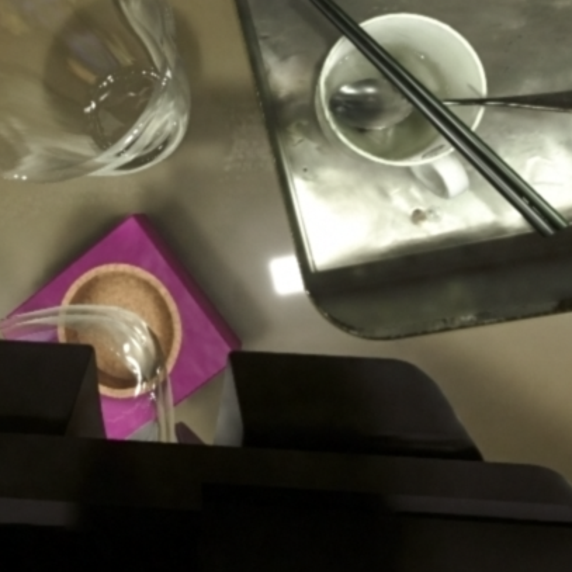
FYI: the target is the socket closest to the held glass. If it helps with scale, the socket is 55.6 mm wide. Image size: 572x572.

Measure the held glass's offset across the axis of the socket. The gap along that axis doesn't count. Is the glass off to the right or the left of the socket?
It's off to the right.

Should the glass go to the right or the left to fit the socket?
It should go to the left.

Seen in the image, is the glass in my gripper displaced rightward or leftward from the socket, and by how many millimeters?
Rightward, 6.5 mm

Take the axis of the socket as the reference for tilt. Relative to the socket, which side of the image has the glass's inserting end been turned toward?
Left

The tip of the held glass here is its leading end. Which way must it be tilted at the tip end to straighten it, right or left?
right

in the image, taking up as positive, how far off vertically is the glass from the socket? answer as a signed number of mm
-4.4 mm

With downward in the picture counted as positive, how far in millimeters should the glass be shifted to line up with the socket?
-4.4 mm

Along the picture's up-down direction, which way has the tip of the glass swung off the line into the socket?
Upward

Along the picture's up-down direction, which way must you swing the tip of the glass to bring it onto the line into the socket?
Downward

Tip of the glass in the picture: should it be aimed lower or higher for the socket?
lower
